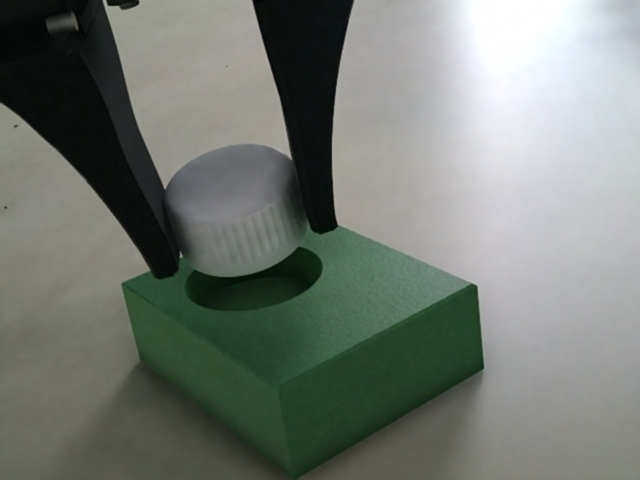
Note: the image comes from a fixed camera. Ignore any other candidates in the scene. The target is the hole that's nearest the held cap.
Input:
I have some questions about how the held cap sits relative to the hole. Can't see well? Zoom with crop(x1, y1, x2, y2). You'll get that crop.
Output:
crop(120, 110, 350, 340)
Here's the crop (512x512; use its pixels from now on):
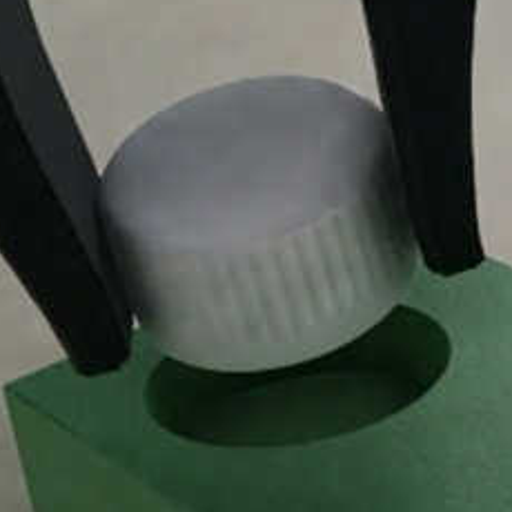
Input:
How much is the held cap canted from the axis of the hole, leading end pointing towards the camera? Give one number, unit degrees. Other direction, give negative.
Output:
-12
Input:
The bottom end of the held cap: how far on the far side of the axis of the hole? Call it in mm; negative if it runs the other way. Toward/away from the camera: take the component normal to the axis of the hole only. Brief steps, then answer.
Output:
Leading end at (277, 275), hole at (297, 368)
Gap along the axis ≈ 9.8 mm
Pushed straight in, it lands at (290, 345)
Its miss has a component of 23.6 px further from the camera
Scale that way ≈ 3.65 px/mm
Offset = 23.6 / 3.65 = 6.5 mm
Answer: 6.5
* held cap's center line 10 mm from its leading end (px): (257, 210)
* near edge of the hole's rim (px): (311, 442)
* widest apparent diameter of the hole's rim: 311 px
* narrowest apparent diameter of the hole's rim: 140 px
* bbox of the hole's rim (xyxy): [143, 298, 450, 447]
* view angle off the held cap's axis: 53°
